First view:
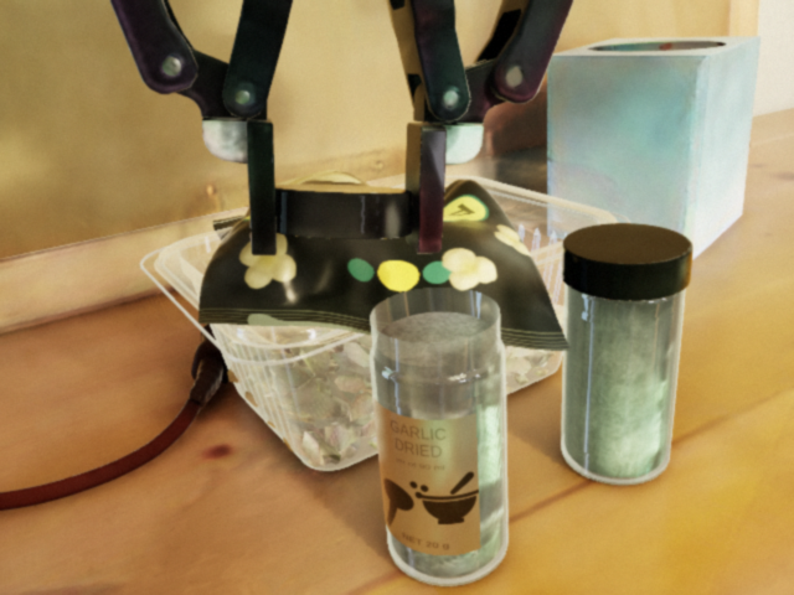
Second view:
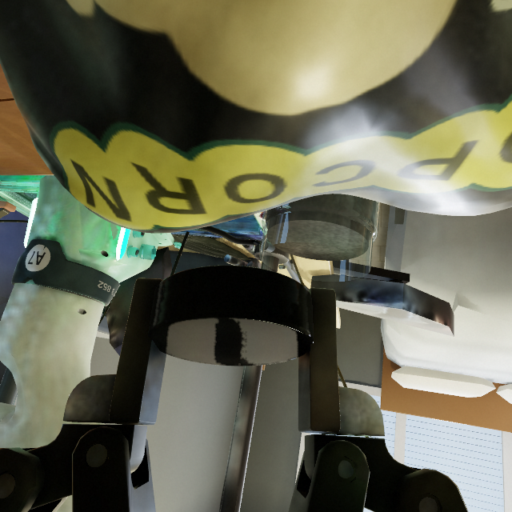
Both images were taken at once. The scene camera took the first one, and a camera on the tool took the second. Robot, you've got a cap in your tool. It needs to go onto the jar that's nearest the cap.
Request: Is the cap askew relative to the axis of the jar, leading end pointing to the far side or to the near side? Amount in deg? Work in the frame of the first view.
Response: 12° to the near side
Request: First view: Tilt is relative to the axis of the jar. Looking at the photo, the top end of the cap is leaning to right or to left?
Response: right
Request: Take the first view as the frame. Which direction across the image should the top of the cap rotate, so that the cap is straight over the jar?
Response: Left
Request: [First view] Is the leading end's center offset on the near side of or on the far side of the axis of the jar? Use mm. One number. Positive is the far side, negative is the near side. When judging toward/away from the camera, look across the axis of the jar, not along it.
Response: 17.1
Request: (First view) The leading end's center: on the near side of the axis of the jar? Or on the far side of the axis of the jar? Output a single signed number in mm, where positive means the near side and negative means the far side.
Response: -17.1
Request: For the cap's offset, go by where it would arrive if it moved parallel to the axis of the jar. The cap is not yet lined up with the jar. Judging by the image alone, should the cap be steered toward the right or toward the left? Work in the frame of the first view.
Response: Toward the right
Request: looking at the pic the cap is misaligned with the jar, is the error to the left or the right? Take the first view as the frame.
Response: to the left
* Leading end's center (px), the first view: [340, 230]
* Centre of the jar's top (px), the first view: [436, 337]
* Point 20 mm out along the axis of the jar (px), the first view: [432, 277]
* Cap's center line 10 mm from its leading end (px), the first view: [341, 198]
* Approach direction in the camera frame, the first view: [0.07, 0.91, 0.40]
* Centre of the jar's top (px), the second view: [316, 242]
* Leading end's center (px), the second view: [233, 301]
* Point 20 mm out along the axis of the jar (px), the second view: [309, 295]
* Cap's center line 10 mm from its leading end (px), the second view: [232, 335]
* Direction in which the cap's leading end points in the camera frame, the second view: [0.02, -0.87, 0.50]
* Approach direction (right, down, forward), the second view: [0.17, -0.93, 0.33]
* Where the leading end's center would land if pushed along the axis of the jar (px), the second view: [253, 205]
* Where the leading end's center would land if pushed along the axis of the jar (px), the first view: [350, 320]
